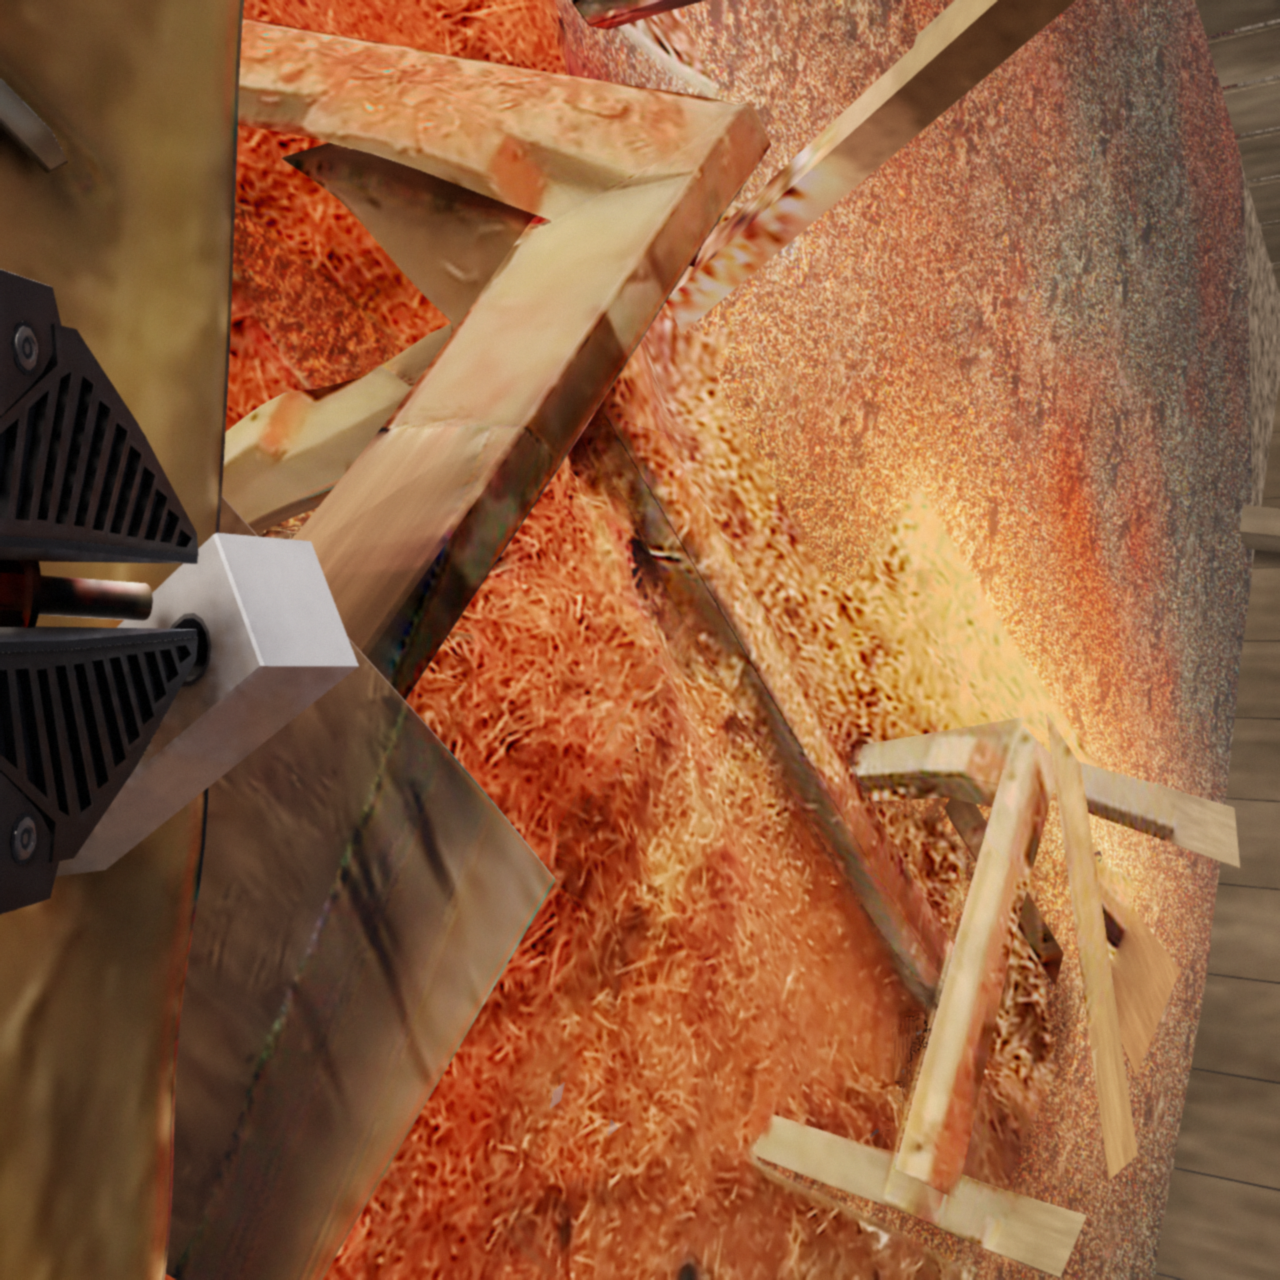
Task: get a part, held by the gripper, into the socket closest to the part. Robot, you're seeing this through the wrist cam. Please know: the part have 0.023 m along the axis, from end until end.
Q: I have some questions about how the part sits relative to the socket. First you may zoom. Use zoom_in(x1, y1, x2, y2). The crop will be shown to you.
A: zoom_in(0, 480, 280, 760)
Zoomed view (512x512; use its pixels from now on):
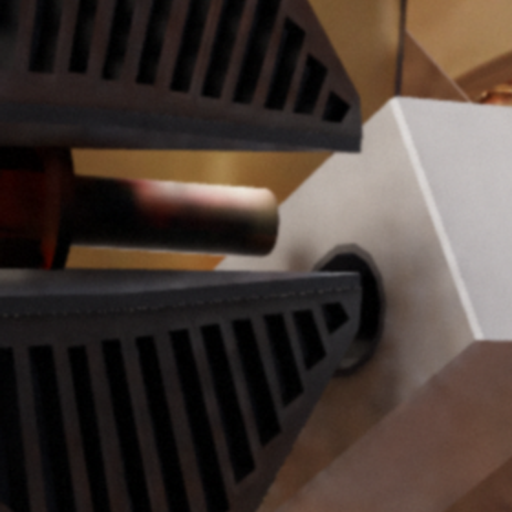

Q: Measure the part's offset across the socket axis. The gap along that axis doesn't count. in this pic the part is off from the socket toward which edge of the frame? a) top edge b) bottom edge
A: a

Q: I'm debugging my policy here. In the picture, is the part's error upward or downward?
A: Upward

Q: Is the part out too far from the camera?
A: Yes

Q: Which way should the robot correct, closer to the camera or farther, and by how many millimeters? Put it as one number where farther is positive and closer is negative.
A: -5 mm

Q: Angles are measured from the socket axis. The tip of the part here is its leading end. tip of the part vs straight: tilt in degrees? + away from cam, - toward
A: -15°
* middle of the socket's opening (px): [343, 310]
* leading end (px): [270, 223]
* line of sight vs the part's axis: 70°
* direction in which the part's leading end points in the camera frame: [0.78, 0.03, 0.62]
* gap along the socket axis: 4 mm
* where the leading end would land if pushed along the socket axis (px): [311, 225]
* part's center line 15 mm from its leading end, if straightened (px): [101, 216]
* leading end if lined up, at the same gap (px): [302, 310]
